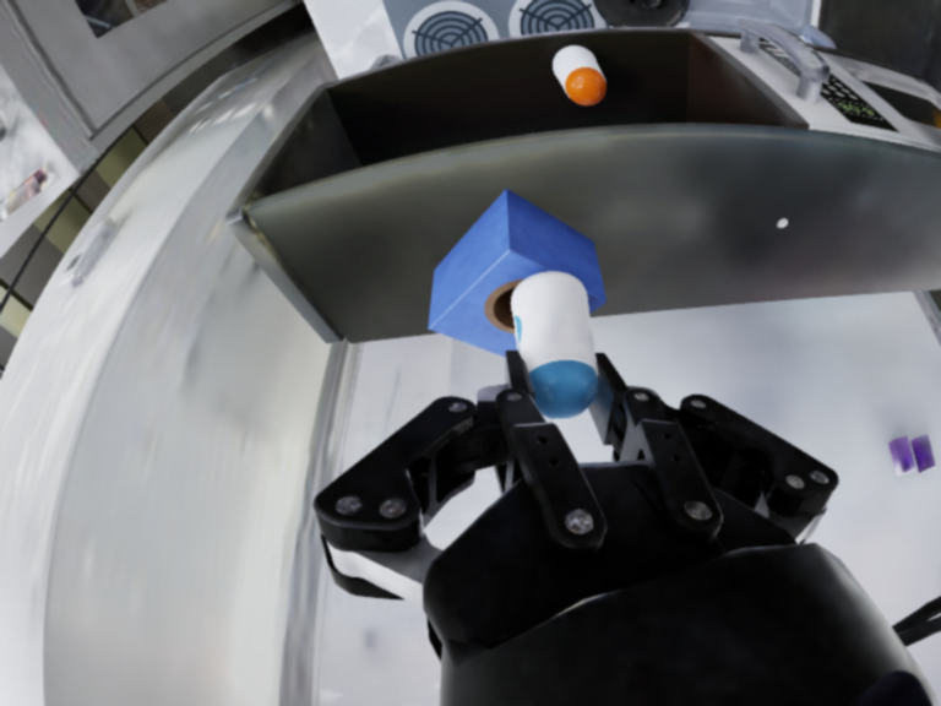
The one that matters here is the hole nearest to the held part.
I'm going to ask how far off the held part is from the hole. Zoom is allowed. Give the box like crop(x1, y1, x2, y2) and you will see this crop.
crop(380, 160, 690, 470)
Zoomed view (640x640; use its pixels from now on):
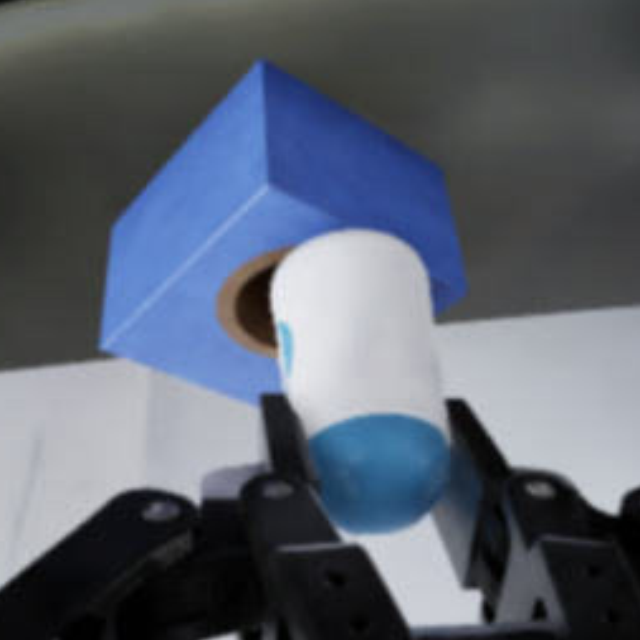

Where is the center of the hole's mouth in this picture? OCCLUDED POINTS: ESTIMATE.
(312, 308)

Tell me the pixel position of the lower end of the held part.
(348, 281)

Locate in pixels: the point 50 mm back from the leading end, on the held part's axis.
(375, 478)

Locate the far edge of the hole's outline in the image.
(317, 352)

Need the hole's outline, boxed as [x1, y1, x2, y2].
[234, 256, 390, 352]

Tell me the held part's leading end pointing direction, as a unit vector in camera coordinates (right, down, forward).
[0.02, -0.80, 0.61]

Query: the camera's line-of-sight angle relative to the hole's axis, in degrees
53°

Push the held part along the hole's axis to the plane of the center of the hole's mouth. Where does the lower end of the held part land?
(346, 268)

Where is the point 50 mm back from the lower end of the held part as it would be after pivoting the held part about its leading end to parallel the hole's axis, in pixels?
(366, 491)

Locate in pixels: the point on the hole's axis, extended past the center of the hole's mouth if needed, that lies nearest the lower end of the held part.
(313, 320)

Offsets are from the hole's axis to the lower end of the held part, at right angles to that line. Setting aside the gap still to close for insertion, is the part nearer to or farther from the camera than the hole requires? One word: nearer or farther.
nearer

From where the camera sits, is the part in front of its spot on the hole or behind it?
in front

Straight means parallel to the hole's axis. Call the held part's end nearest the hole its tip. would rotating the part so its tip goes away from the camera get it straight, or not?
no

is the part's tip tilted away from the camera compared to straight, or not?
yes

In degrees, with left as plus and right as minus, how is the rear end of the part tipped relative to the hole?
-2°

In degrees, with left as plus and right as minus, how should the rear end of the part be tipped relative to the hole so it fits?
+2°
